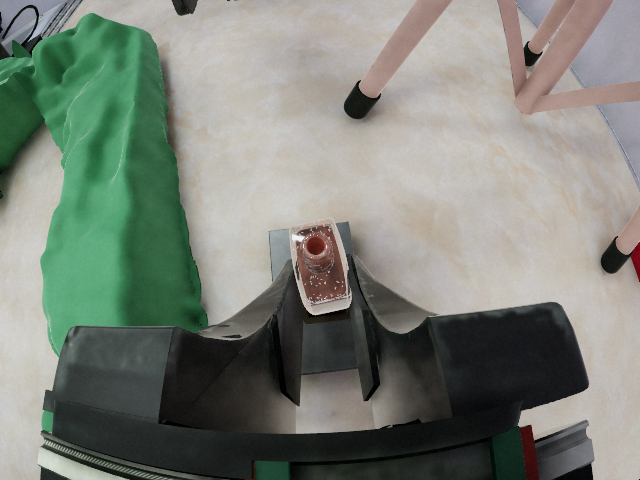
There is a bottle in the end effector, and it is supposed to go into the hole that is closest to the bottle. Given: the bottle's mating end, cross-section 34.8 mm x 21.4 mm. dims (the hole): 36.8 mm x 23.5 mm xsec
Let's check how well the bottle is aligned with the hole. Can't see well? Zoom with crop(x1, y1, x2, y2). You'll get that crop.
crop(250, 210, 410, 370)
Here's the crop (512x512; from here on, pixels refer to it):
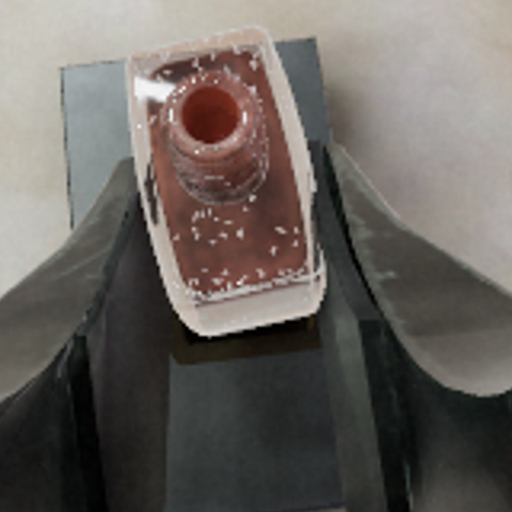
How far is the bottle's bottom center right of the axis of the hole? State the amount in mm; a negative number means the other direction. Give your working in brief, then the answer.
Bottom at [237, 223], hole at [235, 223]
Gap along the axis ≈ 8.7 mm
Pushed straight in, it lands at [238, 235]
Its miss has a component of 2.9 px right
Scale that way ≈ 6.27 px/mm
Offset = 2.9 / 6.27 = 0.5 mm
So: +0.5
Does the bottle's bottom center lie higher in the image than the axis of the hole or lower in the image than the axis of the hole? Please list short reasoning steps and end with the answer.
Bottom at [237, 223], hole at [235, 223]
Gap along the axis ≈ 8.7 mm
Pushed straight in, it lands at [238, 235]
Its miss has a component of 11.7 px down in the image
Scale that way ≈ 6.12 px/mm
Offset = 11.7 / 6.12 = 1.9 mm
So: Lower
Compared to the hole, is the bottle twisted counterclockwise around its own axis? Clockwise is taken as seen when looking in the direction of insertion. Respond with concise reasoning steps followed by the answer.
Across its bottom, its midline runs from [172, 237] to [302, 209]
Matched to the hole, that would run from [172, 232] to [303, 214]
So it's rolled about 5° counterclockwise
So: Yes
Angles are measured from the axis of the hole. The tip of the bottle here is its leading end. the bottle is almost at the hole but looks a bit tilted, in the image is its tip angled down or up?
its tip is angled down.
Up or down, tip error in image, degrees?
Down 3°
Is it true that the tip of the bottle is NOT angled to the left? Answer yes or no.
yes
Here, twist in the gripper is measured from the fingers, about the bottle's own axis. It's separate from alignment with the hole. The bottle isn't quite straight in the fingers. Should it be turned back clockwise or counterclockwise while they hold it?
It should be turned back clockwise, 8 degrees.
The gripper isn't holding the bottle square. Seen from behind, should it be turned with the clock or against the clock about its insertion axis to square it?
It should be turned with the clock.
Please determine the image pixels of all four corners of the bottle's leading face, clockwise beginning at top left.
[154, 140], [278, 112], [326, 311], [193, 341]
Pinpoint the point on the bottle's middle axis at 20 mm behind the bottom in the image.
[227, 183]
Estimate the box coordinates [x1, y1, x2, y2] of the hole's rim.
[151, 107, 324, 346]
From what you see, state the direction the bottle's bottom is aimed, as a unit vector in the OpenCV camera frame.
[0.08, 0.39, 0.92]
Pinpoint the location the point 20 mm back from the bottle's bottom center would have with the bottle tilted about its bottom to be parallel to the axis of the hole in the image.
[235, 190]
